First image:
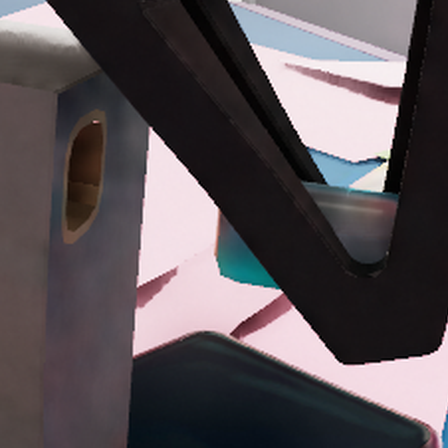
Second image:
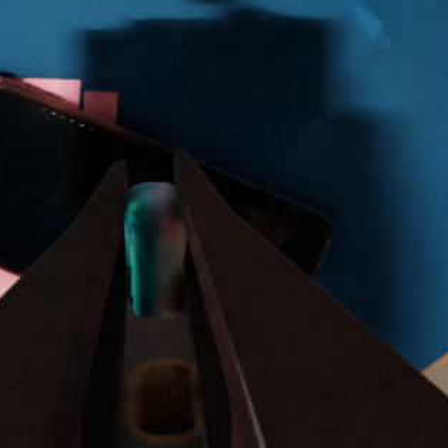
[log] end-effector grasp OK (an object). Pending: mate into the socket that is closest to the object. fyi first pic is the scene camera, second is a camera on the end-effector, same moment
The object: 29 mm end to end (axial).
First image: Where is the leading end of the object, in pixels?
(221, 223)
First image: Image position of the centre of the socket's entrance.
(85, 175)
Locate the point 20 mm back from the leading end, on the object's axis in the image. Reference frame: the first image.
(355, 244)
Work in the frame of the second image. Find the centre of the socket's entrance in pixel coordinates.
(165, 396)
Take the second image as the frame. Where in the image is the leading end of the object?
(158, 301)
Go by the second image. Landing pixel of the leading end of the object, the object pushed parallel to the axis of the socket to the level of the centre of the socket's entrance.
(165, 381)
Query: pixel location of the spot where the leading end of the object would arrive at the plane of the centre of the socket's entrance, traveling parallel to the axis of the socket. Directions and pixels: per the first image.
(82, 198)
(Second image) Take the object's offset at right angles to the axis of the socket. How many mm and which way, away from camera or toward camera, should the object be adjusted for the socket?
4 mm toward the camera.
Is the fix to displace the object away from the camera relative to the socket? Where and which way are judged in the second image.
No
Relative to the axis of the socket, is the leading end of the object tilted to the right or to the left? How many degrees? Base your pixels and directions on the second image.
Left, 3.0°
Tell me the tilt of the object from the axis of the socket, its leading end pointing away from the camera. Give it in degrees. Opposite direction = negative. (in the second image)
1.0
